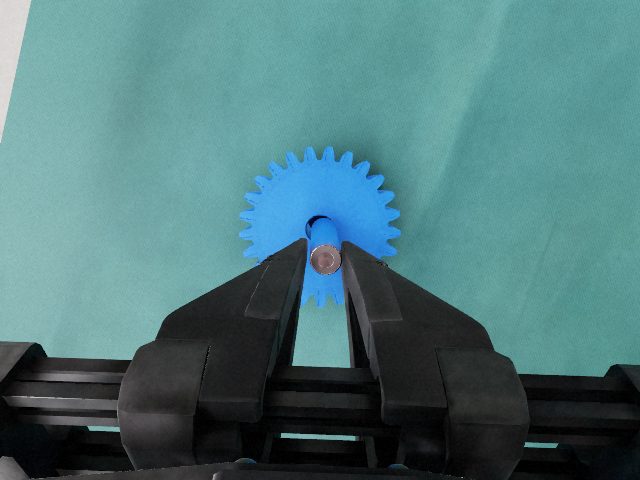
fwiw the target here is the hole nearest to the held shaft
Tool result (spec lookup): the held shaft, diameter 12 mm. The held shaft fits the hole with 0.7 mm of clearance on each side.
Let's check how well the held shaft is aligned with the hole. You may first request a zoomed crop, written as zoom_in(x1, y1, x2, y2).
zoom_in(280, 170, 380, 270)
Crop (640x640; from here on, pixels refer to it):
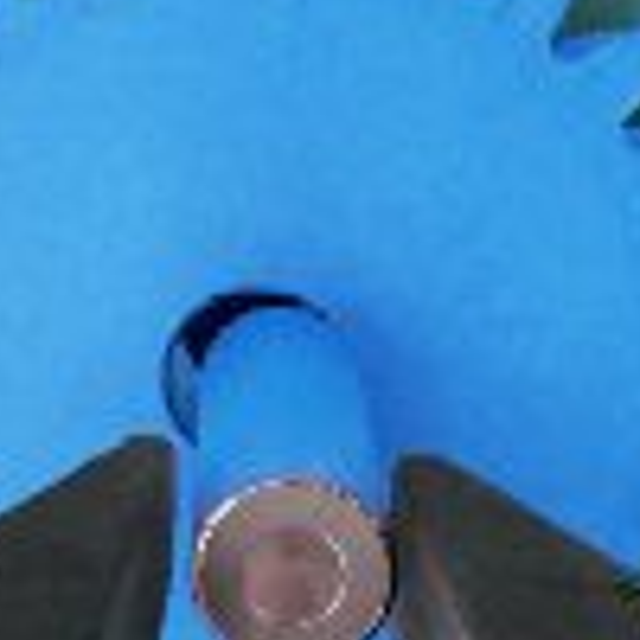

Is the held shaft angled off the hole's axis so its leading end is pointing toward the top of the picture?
Yes

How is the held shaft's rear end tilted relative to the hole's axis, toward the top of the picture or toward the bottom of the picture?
Down

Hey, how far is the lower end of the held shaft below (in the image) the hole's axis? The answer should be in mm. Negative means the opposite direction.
-0.1

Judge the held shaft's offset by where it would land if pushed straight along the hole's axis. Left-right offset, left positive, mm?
-1.7 mm
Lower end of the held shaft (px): (278, 383)
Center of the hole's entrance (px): (256, 379)
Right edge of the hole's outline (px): (344, 379)
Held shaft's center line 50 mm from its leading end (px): (294, 576)
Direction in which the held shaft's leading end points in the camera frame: [-0.01, -0.24, 0.97]
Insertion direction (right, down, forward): [-0.01, -0.15, 0.99]
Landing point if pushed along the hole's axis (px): (277, 377)
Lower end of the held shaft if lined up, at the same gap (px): (256, 385)
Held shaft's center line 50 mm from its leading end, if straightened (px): (297, 489)
